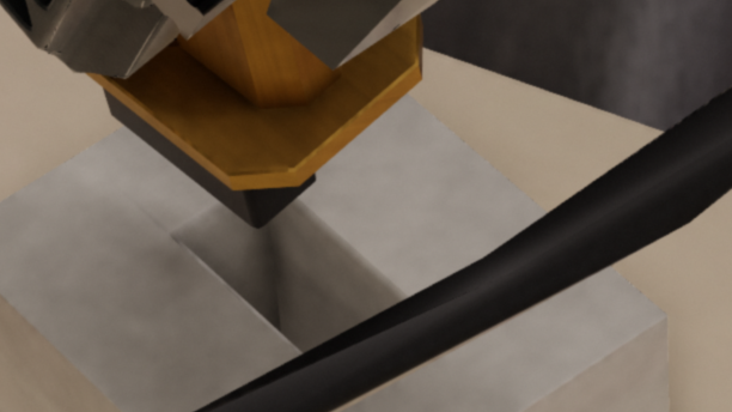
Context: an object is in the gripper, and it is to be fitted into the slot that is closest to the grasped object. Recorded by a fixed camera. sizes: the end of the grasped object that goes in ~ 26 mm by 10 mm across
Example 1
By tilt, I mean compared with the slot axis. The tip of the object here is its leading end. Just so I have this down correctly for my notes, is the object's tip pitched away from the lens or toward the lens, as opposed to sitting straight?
Away
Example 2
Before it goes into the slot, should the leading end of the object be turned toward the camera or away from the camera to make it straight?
toward
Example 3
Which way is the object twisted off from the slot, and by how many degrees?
Counterclockwise, 4.0°
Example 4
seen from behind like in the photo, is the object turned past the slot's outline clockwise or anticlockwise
anticlockwise
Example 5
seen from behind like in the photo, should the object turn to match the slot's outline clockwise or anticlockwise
clockwise
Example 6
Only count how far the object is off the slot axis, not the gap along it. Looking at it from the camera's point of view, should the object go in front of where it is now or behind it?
front
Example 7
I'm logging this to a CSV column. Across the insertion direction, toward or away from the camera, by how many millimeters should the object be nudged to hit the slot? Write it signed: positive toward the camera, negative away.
3.9
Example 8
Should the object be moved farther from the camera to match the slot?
No
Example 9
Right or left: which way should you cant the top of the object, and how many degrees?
Right, 5.8 degrees
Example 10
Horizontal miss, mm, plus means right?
-8.0 mm
